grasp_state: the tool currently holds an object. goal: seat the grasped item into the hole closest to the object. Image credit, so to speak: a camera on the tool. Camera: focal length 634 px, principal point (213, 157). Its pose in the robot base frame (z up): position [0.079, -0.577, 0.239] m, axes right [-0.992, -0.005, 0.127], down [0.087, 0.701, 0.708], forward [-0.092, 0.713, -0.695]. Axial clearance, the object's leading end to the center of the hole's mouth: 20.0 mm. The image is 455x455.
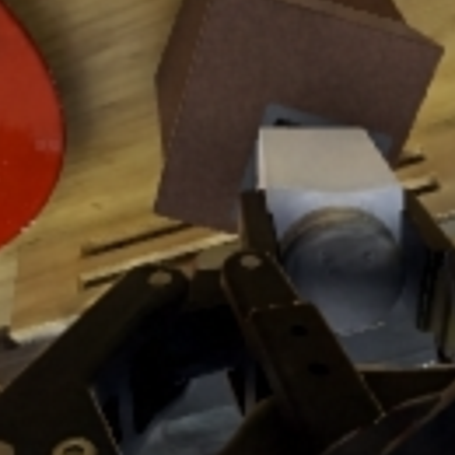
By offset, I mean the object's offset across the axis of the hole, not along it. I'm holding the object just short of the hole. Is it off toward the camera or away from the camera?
It's off toward the camera.

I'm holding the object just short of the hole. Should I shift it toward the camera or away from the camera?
I should shift it away from the camera.

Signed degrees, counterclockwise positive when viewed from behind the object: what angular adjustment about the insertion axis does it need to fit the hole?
-16

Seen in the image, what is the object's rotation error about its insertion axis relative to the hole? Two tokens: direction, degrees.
anticlockwise 16

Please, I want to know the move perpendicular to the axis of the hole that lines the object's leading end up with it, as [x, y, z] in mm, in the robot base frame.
[-2.8, 8.7, 4.4]

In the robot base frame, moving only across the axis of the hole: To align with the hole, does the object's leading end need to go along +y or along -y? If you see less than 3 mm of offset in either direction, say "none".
+y

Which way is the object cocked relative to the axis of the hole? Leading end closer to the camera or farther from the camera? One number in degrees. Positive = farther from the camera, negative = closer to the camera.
1

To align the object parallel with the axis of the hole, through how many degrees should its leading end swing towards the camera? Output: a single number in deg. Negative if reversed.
1

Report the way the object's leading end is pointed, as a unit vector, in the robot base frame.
[-0.14, 0.44, -0.89]

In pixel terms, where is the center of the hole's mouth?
(309, 179)

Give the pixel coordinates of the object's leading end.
(308, 176)

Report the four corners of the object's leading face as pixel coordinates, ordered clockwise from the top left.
(258, 126), (363, 127), (356, 224), (256, 223)

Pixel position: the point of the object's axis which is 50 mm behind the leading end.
(331, 247)

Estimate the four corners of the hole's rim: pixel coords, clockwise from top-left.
(276, 117), (378, 145), (340, 238), (244, 212)

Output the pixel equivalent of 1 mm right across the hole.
2.7

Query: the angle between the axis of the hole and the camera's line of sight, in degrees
24 degrees

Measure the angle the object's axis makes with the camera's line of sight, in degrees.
22 degrees

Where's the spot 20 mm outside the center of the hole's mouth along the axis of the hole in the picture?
(316, 203)

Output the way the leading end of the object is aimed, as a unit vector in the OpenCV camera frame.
[0.02, -0.34, 0.94]

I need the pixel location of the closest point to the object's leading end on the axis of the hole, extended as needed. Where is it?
(316, 203)

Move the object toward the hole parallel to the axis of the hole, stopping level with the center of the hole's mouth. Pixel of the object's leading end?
(302, 155)
